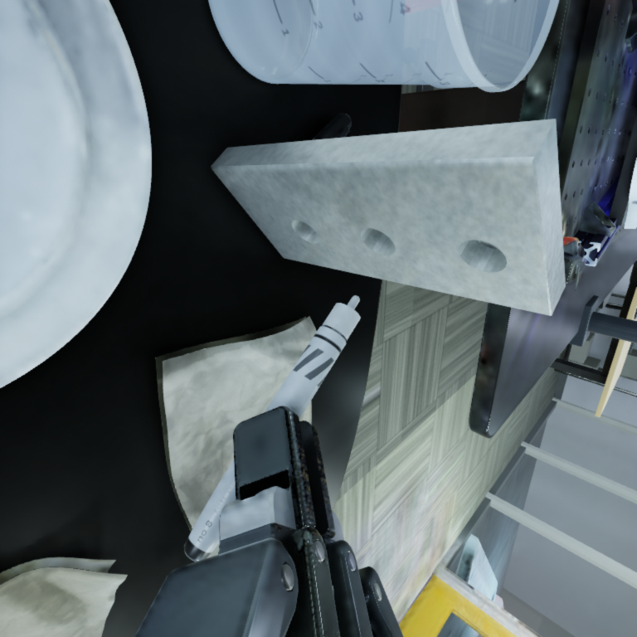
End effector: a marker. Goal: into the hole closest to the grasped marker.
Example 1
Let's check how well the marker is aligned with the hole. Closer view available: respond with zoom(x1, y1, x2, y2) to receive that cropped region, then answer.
zoom(270, 210, 460, 400)
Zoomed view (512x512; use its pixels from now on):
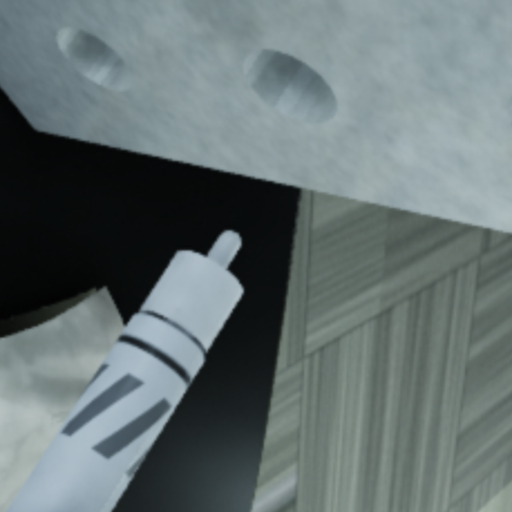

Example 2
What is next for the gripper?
Move the marker 5.1 mm left and 2.3 mm towards the camera. Then guide it straight in.

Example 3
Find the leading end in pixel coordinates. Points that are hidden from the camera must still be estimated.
(235, 233)

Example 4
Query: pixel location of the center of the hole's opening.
(289, 87)

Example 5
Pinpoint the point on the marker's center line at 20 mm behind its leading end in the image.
(163, 346)

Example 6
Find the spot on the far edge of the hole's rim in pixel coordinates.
(275, 109)

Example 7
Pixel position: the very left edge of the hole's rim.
(244, 58)

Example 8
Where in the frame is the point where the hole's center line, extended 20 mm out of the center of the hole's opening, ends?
(220, 191)

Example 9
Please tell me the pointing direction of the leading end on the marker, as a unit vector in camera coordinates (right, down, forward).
[0.53, -0.80, 0.27]

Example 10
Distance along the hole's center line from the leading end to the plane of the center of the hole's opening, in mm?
23.3 mm

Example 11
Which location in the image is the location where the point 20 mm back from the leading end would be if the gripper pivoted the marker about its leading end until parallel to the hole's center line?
(162, 345)

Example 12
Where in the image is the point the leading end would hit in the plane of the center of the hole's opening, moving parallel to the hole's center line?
(313, 112)
